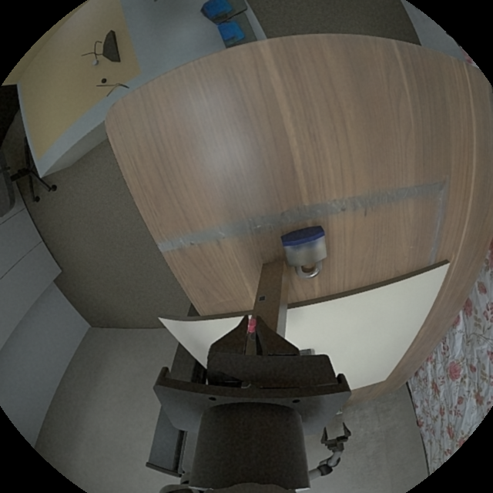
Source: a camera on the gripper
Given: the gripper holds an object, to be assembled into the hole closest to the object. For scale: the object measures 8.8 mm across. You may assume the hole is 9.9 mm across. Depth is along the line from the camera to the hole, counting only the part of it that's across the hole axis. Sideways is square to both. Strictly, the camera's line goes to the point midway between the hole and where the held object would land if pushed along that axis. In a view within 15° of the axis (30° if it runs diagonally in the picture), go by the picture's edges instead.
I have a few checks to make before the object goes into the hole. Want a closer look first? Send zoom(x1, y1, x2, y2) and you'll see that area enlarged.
zoom(190, 280, 290, 380)
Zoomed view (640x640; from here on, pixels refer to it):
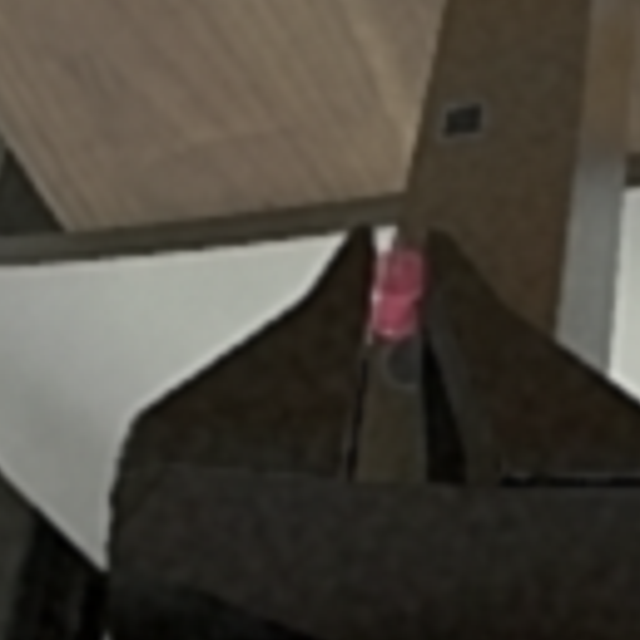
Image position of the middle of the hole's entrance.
[416, 358]
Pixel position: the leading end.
[392, 318]
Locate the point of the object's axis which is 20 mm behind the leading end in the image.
[401, 245]
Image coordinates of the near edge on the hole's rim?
[430, 378]
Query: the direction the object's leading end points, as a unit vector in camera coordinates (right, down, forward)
[-0.04, 0.82, 0.57]
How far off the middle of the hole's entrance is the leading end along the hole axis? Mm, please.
11 mm
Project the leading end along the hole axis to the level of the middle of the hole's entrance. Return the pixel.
[417, 356]
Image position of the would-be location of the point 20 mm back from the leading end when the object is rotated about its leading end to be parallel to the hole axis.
[341, 243]
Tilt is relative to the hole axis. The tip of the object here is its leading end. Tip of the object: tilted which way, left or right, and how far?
20° to the left
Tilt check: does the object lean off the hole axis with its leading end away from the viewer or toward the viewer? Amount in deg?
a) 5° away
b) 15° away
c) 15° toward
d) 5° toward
b
